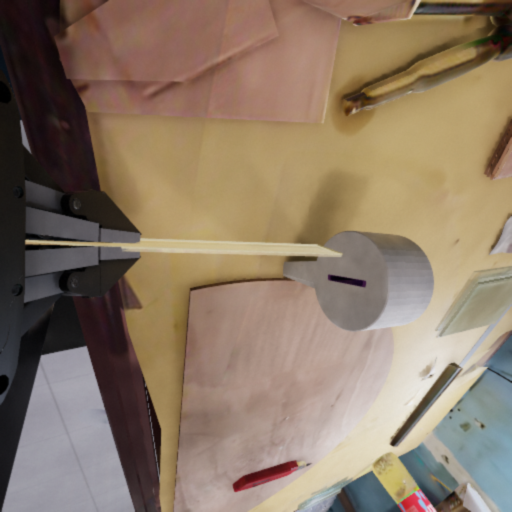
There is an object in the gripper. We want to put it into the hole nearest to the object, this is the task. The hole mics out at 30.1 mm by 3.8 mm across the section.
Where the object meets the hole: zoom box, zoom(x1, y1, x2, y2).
zoom(160, 150, 400, 390)
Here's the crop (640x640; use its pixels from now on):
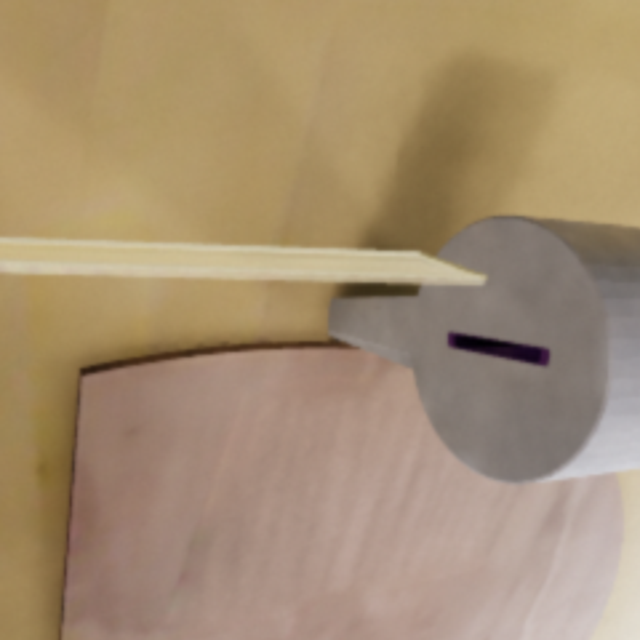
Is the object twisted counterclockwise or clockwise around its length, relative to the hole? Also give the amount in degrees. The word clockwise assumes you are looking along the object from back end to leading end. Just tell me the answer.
Clockwise, 9.7 deg
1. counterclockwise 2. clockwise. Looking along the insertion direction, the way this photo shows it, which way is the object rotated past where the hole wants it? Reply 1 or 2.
2
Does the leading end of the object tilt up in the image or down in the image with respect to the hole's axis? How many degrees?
0.0 deg
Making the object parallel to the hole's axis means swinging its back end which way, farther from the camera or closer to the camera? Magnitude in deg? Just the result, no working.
Closer, 10.9 deg
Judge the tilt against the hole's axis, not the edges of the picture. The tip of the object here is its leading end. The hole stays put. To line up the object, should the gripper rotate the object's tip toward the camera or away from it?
Rotate the tip 10.9° away from the camera.
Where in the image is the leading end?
[455, 267]
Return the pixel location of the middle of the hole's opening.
[494, 347]
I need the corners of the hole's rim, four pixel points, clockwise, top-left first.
[454, 333], [541, 348], [540, 364], [453, 347]
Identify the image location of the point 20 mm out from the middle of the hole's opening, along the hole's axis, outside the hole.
[434, 349]
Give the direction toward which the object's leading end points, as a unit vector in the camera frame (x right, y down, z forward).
[0.96, 0.02, 0.28]
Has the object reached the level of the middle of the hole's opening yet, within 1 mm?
No
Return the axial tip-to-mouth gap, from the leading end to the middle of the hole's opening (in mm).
13.3 mm
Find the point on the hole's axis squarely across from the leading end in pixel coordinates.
[454, 348]
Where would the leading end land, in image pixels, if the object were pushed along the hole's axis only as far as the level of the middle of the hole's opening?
[495, 269]
